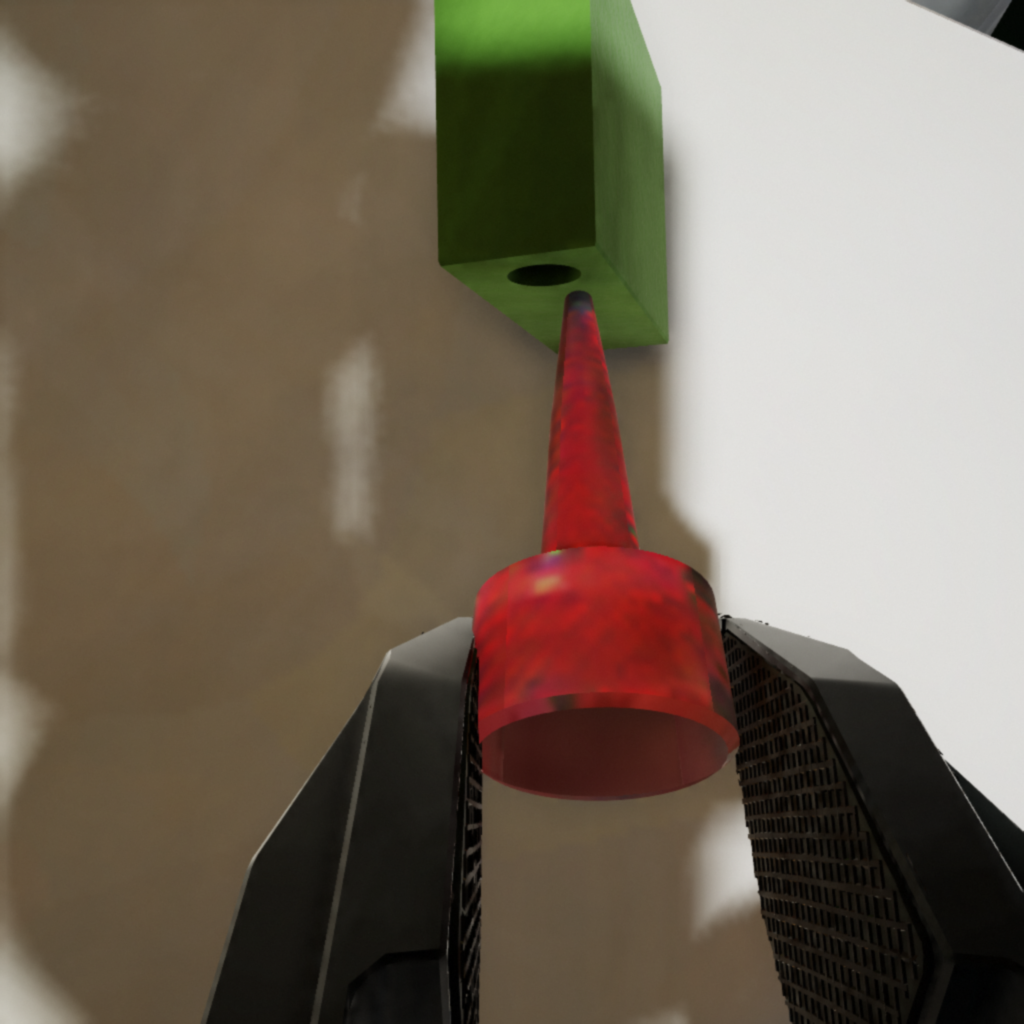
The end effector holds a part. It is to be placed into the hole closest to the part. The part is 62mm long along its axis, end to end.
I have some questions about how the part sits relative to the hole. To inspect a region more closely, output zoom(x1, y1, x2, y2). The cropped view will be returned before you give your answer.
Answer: zoom(440, 210, 720, 490)
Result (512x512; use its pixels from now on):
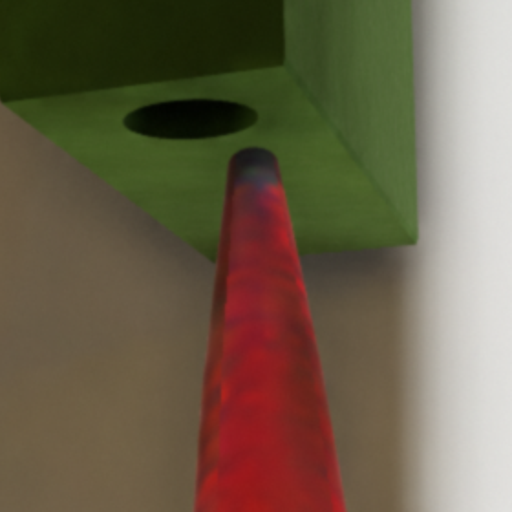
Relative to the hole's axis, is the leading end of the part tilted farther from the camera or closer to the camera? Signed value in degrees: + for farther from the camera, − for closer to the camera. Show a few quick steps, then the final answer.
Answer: If it were straight, the part would be seen about 74° from end-on
It's seen about 44° from end-on
Its rear end leans 74 - 44 = 30° closer to the camera, so its leading end points farther from the camera
Final answer: 30
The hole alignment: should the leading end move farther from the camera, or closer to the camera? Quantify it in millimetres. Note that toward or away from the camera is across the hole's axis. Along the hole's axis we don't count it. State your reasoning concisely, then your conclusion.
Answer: Leading end at (252, 164), hole at (190, 120)
Gap along the axis ≈ 2.8 mm
Pushed straight in, it lands at (251, 125)
Its miss has a component of 7.9 px farther from the camera
Scale that way ≈ 4.29 px/mm
Offset = 7.9 / 4.29 = 1.8 mm
Final answer: closer, 1.8 mm
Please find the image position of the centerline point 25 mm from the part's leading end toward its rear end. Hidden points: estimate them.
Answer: (267, 445)
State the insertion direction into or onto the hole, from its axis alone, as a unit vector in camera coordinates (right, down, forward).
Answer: [-0.02, -1.00, 0.06]
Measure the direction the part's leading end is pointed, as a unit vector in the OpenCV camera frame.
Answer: [0.00, -0.84, 0.54]
